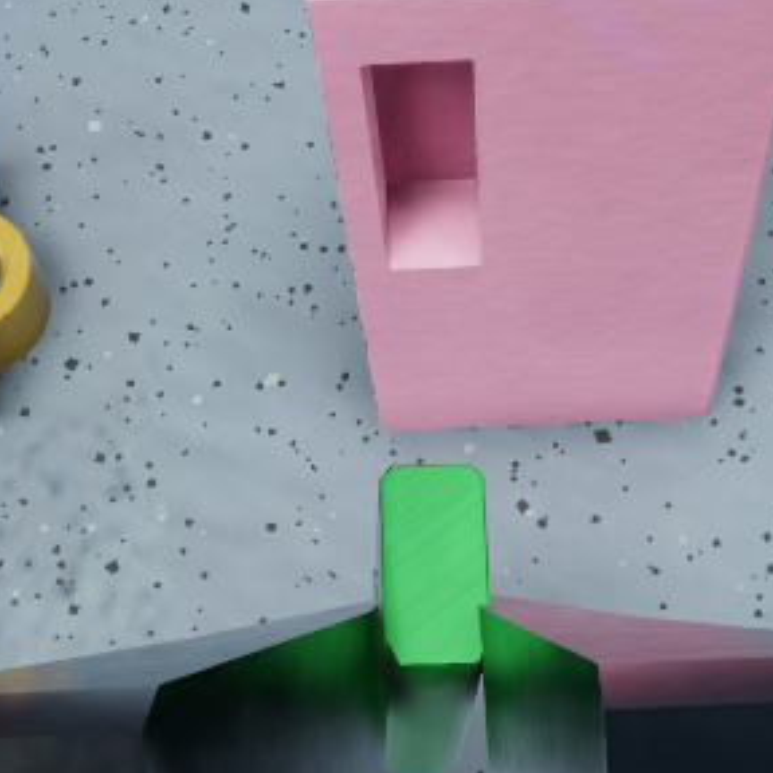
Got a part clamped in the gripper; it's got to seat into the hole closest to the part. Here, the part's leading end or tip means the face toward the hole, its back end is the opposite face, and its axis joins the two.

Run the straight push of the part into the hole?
No. Twist the part 5° counterclockwise, as seen from its back end. Move the part 1.9 mm right and 1.2 mm to the near side. Then push it straight in.

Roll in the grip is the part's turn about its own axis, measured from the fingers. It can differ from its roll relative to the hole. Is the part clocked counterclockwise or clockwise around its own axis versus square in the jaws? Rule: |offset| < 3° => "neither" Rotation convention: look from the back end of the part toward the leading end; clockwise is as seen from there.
clockwise
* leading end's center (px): (422, 539)
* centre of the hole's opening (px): (426, 175)
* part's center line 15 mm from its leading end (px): (426, 681)
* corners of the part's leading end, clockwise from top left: (379, 463), (484, 462), (456, 601), (371, 602)
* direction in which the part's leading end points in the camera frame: [-0.03, -0.89, 0.46]
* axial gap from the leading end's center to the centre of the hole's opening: 43.3 mm
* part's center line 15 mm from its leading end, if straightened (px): (426, 681)
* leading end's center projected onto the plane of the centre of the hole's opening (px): (410, 180)
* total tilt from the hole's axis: 0°
